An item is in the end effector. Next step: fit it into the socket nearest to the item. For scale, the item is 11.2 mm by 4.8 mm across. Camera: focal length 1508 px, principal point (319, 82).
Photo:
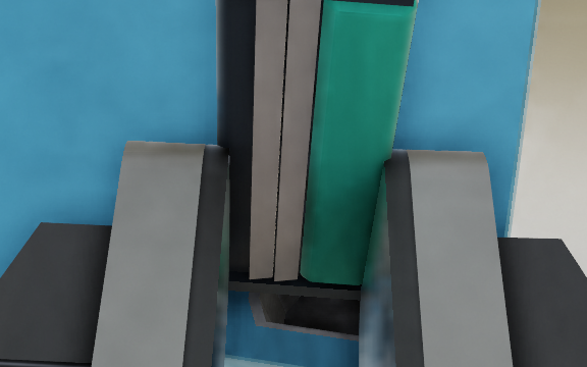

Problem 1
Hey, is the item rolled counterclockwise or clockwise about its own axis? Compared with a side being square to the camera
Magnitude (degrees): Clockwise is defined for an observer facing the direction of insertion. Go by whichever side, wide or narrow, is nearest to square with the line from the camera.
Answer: 0°
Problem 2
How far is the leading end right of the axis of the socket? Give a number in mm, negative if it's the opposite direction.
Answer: -2.9
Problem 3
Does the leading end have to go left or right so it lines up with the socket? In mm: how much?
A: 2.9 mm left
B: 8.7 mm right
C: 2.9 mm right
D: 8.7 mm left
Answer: C
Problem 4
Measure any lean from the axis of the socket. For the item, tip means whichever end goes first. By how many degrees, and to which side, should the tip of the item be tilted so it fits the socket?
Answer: 11° to the right
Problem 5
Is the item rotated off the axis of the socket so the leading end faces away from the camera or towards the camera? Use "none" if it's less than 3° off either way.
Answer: towards
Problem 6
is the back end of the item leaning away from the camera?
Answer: yes
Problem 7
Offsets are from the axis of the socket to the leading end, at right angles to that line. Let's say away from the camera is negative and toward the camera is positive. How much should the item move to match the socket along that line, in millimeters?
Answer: +1.6 mm
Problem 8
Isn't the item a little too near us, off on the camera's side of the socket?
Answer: No
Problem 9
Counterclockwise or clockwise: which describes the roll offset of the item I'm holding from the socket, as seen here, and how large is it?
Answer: Counterclockwise, 7°.
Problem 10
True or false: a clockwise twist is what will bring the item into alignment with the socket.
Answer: True
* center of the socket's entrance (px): (343, 291)
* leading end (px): (294, 268)
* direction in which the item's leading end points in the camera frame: [-0.05, 0.55, 0.83]
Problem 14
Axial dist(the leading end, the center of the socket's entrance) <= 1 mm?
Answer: no
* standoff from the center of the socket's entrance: 5.0 mm
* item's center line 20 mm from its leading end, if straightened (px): (261, 183)
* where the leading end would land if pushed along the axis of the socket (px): (301, 285)
